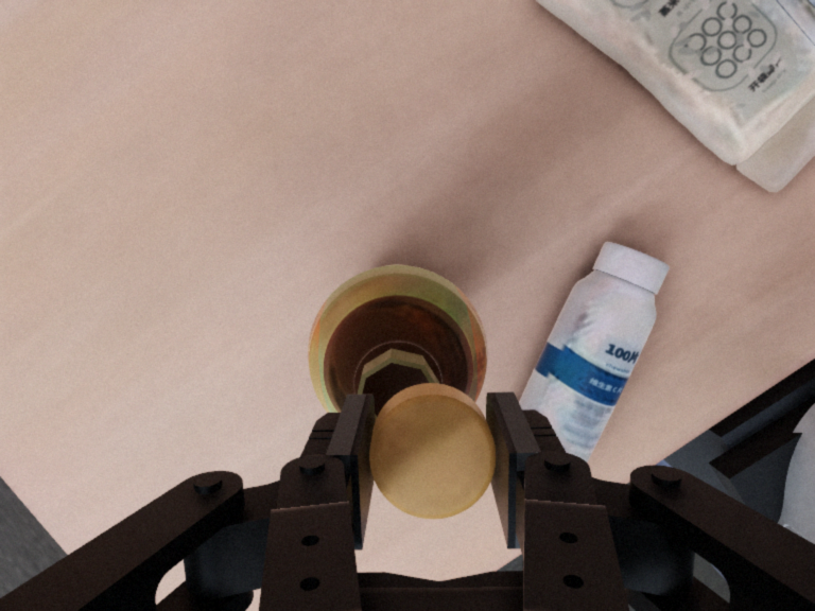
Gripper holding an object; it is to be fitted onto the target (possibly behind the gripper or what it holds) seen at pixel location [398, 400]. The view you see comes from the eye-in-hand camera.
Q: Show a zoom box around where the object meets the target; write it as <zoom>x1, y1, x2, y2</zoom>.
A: <zoom>310, 300, 530, 520</zoom>
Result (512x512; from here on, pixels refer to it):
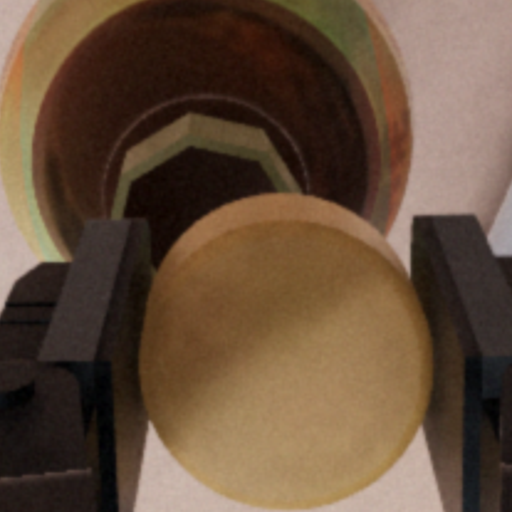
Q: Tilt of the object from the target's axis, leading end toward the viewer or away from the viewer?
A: Away
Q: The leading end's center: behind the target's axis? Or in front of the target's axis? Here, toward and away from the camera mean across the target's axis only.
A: Behind
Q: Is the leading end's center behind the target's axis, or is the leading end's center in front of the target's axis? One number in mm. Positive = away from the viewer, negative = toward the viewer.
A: 6.4
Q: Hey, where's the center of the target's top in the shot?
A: (205, 234)
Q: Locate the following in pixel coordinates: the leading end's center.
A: (281, 325)
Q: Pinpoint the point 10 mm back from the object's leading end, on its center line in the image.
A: (283, 352)
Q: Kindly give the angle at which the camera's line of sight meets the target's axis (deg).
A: 17
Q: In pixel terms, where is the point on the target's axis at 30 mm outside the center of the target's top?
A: (203, 320)
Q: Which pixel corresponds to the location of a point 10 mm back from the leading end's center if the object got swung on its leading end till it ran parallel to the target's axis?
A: (286, 359)
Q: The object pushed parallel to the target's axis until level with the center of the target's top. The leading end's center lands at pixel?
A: (275, 279)
